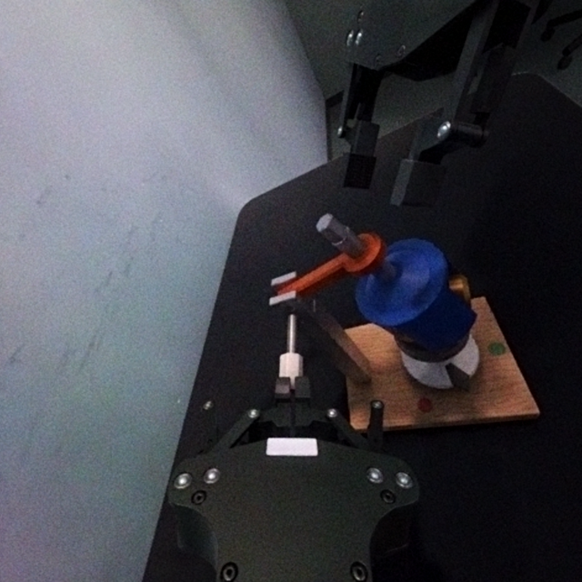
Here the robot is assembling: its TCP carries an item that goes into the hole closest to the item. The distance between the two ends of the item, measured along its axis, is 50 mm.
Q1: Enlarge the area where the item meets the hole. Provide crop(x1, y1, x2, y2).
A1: crop(240, 290, 340, 390)
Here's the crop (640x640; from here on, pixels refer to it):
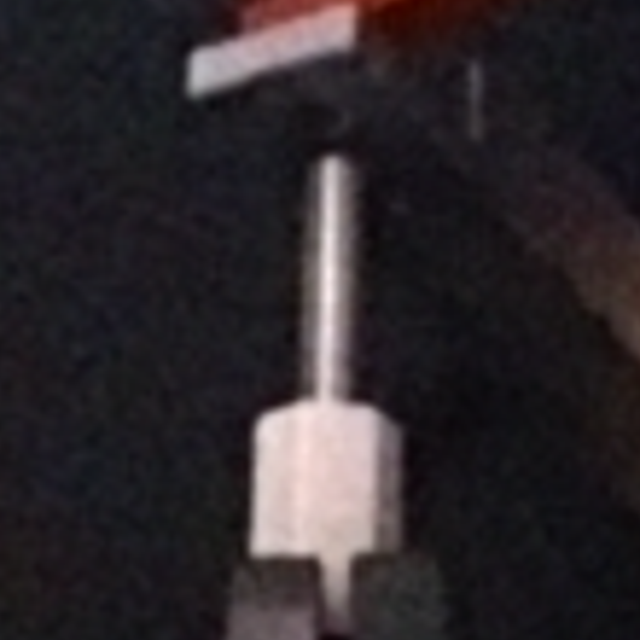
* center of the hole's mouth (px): (315, 119)
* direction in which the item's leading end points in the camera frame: [0.03, -0.87, 0.49]
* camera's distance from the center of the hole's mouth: 19.3 cm
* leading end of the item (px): (336, 163)
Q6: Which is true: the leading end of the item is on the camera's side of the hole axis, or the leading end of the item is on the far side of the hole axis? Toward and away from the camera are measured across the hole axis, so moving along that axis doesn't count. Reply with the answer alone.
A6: far side
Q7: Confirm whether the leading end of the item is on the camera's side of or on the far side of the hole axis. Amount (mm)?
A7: 4.1 mm to the far side
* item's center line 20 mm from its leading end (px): (331, 343)
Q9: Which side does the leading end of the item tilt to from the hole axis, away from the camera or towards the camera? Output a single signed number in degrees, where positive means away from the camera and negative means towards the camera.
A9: -8
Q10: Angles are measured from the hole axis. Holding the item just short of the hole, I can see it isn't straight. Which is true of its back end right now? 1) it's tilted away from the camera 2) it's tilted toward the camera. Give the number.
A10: 1
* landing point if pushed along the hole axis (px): (337, 141)
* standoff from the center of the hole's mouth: 2.8 mm
